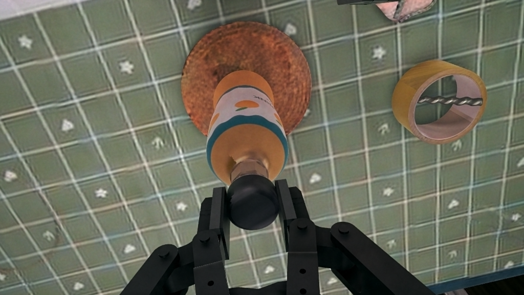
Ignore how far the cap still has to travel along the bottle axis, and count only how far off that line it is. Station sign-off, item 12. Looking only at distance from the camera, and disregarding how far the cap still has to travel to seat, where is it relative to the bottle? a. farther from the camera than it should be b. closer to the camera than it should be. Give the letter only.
b

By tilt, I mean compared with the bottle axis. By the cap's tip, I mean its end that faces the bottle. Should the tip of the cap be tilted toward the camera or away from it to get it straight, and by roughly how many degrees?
Away from the camera, 4°

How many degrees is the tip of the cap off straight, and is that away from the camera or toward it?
4°, toward the camera

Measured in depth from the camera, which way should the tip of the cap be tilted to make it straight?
Away from the camera
